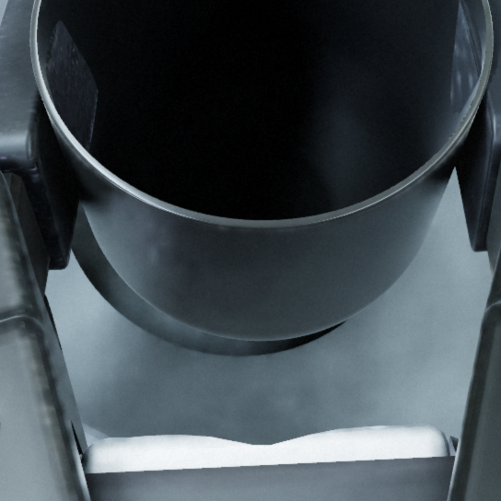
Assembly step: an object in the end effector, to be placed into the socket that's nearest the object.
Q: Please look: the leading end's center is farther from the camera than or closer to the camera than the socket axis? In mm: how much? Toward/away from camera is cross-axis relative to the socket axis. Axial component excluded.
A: 5.5 mm closer
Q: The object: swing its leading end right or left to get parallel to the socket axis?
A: Left
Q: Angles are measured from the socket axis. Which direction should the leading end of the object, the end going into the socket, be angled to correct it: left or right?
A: left
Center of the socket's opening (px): (235, 184)
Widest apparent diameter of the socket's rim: 346 px
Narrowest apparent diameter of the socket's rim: 312 px
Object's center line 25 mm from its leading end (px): (261, 137)
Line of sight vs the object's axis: 25°
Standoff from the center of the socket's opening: 4.3 mm
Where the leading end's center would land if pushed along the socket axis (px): (256, 224)
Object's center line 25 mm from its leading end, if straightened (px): (287, 143)
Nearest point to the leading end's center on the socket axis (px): (239, 173)
